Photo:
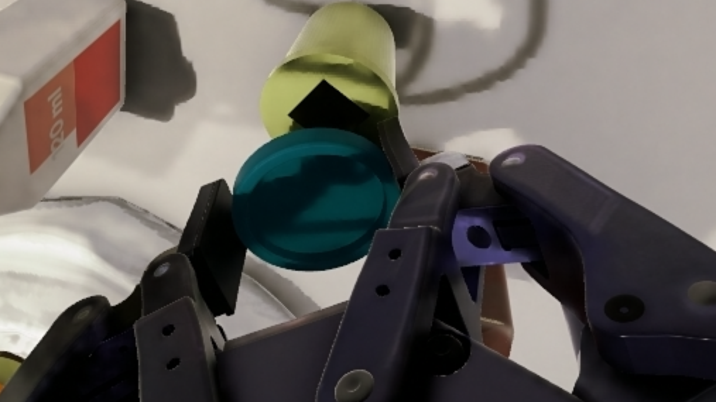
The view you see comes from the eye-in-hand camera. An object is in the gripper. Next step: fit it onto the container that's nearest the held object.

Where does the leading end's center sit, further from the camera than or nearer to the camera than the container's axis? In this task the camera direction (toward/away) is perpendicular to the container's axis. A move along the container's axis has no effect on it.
further
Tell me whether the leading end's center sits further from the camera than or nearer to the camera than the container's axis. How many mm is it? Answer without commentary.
further, 15.8 mm
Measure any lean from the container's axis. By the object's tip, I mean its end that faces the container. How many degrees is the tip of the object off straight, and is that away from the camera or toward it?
4°, away from the camera
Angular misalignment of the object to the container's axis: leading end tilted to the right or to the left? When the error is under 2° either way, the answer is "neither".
left
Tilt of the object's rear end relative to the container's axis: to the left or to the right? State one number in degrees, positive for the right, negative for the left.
+15
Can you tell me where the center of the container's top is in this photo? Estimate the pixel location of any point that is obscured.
[328, 115]
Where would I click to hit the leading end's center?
[315, 195]
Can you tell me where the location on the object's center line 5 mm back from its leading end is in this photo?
[317, 206]
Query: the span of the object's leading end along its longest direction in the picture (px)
165 px
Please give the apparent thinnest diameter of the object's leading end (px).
125 px
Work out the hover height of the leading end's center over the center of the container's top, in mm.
19.9 mm
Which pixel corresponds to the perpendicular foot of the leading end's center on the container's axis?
[317, 154]
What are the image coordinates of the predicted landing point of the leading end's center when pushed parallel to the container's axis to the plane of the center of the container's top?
[326, 154]
